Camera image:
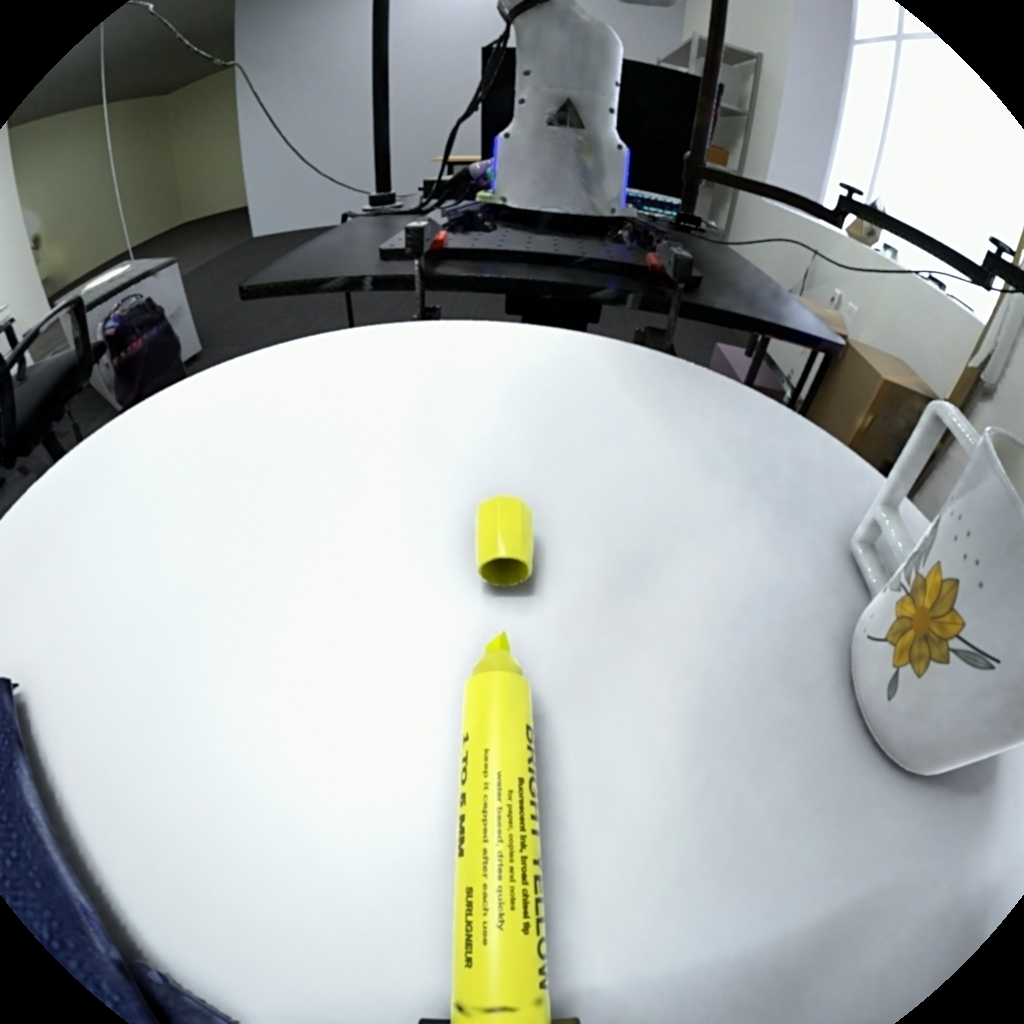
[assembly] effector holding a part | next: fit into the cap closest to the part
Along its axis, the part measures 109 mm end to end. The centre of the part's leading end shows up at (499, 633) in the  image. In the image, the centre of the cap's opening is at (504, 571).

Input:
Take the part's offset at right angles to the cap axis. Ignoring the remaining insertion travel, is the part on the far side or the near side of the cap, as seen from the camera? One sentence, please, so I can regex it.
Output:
It is on the near side.

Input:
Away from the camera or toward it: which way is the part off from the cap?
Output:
toward

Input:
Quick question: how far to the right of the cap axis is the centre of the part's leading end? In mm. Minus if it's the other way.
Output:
-1.9

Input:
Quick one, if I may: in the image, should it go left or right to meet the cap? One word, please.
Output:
right

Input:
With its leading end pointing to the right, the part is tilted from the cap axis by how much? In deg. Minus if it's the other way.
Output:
1

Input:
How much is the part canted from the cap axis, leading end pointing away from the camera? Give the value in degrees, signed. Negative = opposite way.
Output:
9

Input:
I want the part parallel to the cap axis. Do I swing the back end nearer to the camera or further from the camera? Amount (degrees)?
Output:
further, 9 degrees
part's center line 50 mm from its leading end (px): (499, 824)
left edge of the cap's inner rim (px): (480, 572)
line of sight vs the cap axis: 56 degrees

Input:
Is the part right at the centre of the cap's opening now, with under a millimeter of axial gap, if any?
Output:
no
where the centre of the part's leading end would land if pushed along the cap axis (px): (498, 563)
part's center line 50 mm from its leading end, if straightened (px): (502, 827)
